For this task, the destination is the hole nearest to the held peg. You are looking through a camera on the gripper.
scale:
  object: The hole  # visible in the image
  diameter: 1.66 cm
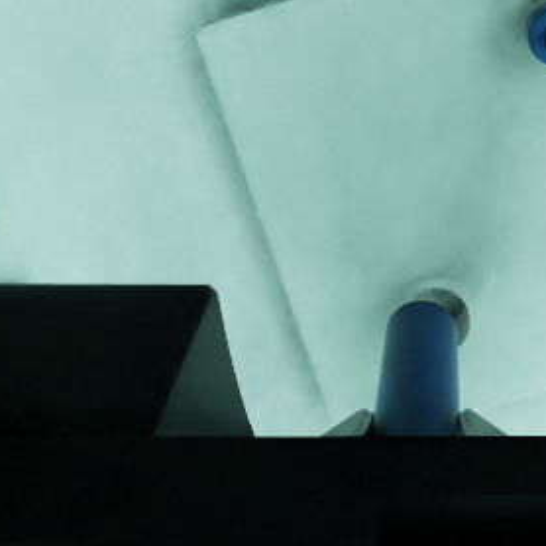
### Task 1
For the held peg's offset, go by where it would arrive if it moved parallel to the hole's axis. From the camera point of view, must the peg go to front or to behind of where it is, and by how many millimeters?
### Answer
To behind, 2 mm

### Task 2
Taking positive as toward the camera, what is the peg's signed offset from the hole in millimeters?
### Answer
+2 mm

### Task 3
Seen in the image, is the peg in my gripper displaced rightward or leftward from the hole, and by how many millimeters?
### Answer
Leftward, 3 mm

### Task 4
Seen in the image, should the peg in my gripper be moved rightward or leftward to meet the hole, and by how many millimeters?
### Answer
Rightward, 3 mm

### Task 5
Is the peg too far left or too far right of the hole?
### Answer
left
